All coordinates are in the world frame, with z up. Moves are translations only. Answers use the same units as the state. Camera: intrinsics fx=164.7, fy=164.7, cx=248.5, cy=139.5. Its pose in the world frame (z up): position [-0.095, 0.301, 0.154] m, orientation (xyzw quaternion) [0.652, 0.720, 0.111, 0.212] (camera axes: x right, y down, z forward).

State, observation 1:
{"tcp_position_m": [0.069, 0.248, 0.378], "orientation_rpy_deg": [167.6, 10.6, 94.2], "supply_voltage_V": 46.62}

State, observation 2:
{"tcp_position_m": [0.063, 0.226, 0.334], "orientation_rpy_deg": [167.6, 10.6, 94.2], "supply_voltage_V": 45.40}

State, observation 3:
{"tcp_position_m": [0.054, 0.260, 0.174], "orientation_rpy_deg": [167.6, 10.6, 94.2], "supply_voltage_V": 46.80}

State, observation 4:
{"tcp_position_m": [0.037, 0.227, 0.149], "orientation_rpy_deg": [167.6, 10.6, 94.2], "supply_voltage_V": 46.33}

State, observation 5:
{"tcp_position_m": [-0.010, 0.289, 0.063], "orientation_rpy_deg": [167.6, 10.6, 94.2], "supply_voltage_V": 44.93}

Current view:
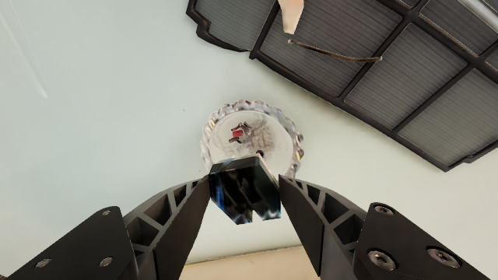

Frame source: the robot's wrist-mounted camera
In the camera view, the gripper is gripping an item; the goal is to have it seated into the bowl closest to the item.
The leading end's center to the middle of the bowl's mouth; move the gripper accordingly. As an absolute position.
[-0.023, 0.287, 0.043]
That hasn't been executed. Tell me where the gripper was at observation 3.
[0.054, 0.260, 0.174]
